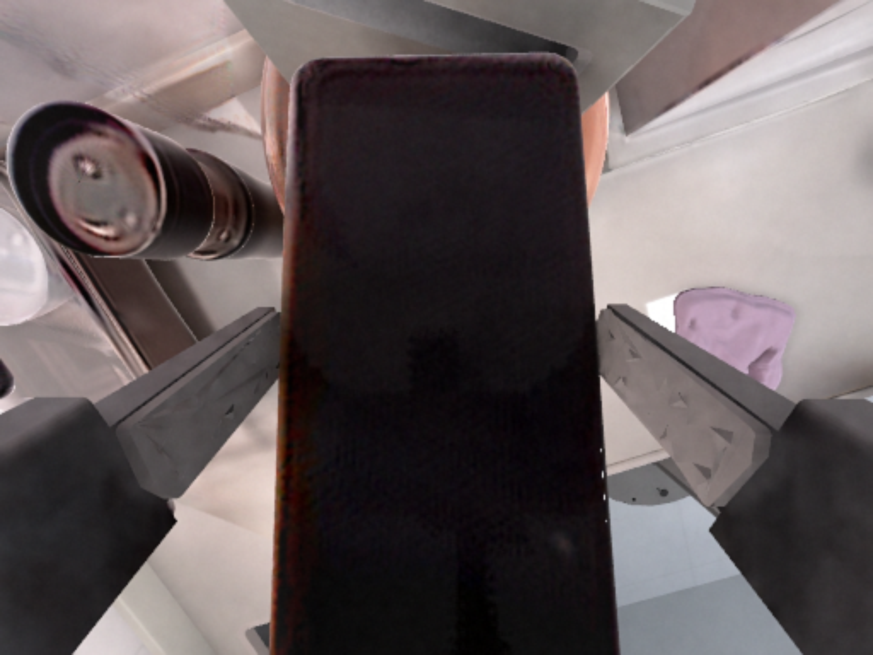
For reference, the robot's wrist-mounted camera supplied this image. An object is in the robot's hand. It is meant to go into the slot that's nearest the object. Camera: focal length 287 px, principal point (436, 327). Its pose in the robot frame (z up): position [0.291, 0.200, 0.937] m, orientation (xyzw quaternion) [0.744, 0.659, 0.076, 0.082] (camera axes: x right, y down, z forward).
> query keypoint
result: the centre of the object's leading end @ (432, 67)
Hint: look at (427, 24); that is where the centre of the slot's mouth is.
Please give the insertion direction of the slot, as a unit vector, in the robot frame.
[-0.94, 0.35, 0.00]
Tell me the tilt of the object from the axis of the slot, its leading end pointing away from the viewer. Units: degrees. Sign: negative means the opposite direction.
21
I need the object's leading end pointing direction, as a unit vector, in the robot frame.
[-0.94, 0.10, -0.32]
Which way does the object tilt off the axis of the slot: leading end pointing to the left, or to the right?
left
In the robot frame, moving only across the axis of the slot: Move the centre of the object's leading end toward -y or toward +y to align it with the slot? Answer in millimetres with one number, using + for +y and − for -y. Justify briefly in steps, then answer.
Move to the right ≈ -3.4 mm, along [0.34, 0.93, -0.15]
Move away from the viewer ≈ 0.1 mm, along [-0.05, -0.14, -0.99]
y: -3.4 × 0.93 + 0.1 × -0.14 = -3.2 mm
So: -3.2
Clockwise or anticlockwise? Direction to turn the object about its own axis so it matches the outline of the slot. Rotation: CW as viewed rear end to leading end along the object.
clockwise
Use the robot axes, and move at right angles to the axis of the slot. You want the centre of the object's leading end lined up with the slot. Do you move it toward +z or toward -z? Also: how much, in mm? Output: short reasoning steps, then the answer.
Move to the right ≈ -3.4 mm, along [0.34, 0.93, -0.15]
Move away from the viewer ≈ 0.1 mm, along [-0.05, -0.14, -0.99]
z: -3.4 × -0.15 + 0.1 × -0.99 = 0.4 mm
So: +z, 0.4 mm
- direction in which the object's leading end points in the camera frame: [-0.02, -0.99, 0.10]
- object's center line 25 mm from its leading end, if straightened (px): (413, 163)
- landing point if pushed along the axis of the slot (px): (439, 29)
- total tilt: 23°
